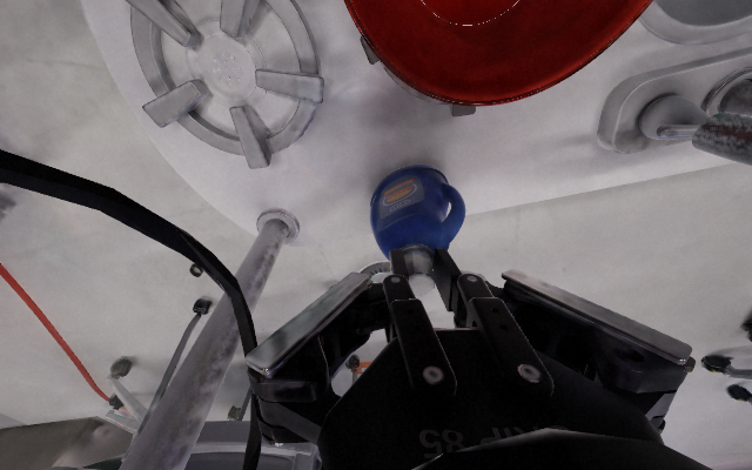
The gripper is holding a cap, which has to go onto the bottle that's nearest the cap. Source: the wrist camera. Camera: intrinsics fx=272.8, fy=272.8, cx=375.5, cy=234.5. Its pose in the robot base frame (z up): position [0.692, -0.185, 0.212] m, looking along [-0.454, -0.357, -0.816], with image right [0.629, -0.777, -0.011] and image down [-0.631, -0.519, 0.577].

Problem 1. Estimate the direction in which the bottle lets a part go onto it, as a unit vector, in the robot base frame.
[0.00, 0.00, -1.00]
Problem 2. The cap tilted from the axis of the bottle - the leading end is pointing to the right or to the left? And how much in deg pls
1° right
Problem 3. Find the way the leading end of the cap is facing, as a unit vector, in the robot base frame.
[0.02, -0.02, -1.00]
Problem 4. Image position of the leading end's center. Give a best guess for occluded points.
[414, 258]
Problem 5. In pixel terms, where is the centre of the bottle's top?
[416, 256]
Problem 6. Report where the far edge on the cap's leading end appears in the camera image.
[417, 273]
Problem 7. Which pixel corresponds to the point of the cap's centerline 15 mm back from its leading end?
[416, 274]
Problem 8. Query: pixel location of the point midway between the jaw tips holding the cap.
[416, 262]
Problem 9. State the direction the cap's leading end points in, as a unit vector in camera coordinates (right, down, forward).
[0.04, -0.58, 0.82]
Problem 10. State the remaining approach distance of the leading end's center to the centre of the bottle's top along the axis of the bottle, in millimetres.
4 mm
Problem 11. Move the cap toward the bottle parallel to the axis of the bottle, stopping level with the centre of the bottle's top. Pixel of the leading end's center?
[414, 254]
